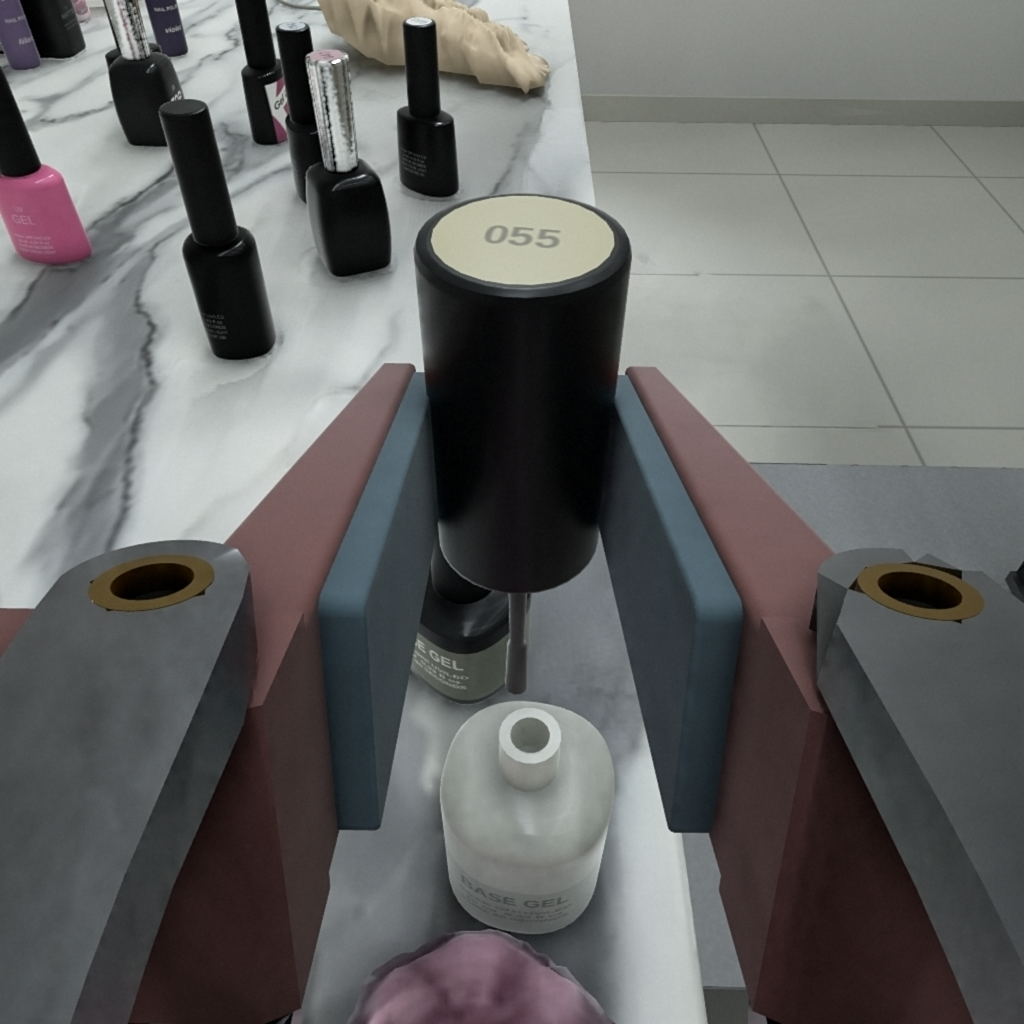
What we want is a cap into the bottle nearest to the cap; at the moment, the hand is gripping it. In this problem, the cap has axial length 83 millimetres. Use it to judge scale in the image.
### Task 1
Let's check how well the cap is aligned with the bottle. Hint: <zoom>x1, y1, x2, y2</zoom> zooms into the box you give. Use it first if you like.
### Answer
<zoom>410, 520, 680, 790</zoom>
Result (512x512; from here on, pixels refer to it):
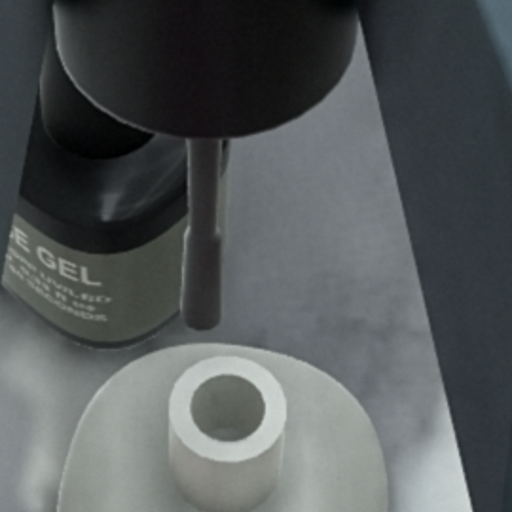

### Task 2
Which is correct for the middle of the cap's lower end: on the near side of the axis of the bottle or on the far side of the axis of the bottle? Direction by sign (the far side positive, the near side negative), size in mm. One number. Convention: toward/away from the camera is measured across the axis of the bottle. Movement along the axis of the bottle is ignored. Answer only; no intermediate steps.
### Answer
3.2

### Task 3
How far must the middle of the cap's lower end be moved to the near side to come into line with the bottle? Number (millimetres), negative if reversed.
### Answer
3.2

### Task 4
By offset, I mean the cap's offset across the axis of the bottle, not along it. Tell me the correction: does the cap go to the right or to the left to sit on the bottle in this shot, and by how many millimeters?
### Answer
To the right, 2.7 millimeters

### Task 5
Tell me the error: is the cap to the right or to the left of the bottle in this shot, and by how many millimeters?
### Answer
To the left, 2.7 millimeters
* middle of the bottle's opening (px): (227,407)
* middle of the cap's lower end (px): (202,312)
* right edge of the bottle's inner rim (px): (265,409)
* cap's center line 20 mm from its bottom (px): (203,177)
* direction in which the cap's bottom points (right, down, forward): [0.00, 0.70, 0.71]

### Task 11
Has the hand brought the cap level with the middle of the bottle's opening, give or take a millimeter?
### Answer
no
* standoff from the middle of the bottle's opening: 11.2 mm
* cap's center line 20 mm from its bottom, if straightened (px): (205,177)
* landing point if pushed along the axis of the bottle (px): (200,376)
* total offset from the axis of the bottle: 4.2 mm
